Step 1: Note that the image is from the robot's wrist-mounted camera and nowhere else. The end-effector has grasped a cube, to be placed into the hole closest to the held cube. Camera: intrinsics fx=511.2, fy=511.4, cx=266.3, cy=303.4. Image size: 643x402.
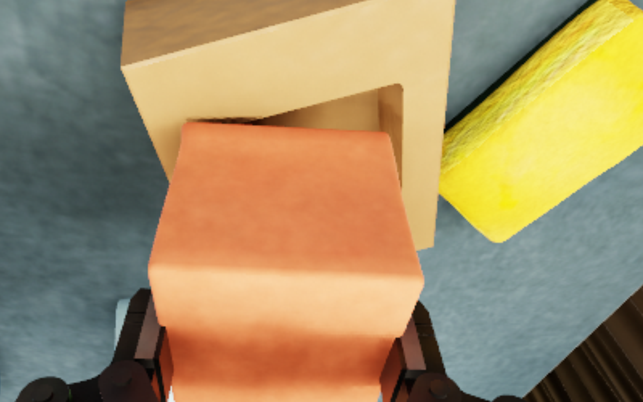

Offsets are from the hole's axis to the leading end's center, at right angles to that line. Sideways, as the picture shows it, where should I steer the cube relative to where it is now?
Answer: Further right

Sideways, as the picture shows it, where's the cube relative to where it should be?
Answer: Too far left

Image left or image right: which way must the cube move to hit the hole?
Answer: Image right

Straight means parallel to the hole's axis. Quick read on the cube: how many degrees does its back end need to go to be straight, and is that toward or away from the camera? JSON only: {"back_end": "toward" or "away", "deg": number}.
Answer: {"back_end": "away", "deg": 3}

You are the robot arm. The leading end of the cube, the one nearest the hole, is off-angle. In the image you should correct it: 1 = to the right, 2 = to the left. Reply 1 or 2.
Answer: 2

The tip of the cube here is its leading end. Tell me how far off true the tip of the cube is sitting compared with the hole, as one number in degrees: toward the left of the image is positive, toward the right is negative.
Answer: -9°

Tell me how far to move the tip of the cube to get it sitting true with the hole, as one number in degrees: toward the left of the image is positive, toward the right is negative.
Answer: 9°

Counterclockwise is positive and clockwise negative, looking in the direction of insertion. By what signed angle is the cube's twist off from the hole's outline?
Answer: -13°

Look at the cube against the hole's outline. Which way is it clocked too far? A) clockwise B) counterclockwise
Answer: A

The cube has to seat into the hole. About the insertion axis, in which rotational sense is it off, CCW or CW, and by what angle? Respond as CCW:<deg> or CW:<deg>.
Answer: CW:13

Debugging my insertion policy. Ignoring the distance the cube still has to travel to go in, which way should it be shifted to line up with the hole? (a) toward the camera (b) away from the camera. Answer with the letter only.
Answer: b

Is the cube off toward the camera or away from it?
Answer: toward
